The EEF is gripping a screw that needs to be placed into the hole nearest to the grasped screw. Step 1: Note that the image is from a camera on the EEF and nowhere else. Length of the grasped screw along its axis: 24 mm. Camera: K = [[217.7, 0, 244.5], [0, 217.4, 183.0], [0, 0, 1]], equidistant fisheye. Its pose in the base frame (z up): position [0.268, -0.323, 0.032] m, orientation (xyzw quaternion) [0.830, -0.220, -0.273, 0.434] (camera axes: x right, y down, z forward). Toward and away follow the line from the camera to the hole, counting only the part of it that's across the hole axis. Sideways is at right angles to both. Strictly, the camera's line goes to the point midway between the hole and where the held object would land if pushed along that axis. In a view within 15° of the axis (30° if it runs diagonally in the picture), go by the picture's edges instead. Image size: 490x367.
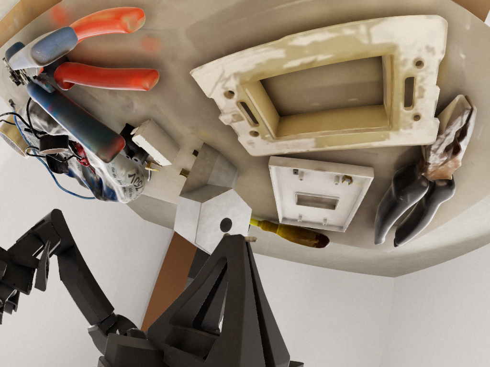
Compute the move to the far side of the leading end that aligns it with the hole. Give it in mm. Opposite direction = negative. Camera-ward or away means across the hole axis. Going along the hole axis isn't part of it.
6.6

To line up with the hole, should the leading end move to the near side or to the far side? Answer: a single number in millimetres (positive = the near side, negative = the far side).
-6.6

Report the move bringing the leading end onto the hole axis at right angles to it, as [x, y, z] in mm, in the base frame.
[2.1, -5.7, -8.5]

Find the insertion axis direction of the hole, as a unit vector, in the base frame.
[-0.97, 0.00, -0.24]

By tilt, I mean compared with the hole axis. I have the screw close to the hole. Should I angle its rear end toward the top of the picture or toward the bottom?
Bottom

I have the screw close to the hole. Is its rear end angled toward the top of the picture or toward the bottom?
Top

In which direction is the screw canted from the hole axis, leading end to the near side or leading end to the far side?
near side

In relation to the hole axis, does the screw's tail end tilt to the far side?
yes

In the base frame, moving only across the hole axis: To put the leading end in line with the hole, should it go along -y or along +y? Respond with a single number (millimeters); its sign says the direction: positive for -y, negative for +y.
5.7

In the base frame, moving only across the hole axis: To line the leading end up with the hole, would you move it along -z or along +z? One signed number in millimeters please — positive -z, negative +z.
8.5

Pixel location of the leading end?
(225, 237)

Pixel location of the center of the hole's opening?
(226, 225)

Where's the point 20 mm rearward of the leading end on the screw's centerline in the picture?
(250, 239)

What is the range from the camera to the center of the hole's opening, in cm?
15.2 cm

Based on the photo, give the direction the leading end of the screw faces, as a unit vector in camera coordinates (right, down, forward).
[-0.77, 0.12, 0.62]

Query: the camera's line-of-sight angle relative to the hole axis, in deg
40°

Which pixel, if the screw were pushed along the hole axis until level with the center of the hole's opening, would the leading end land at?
(214, 233)

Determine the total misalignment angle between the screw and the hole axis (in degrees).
14°
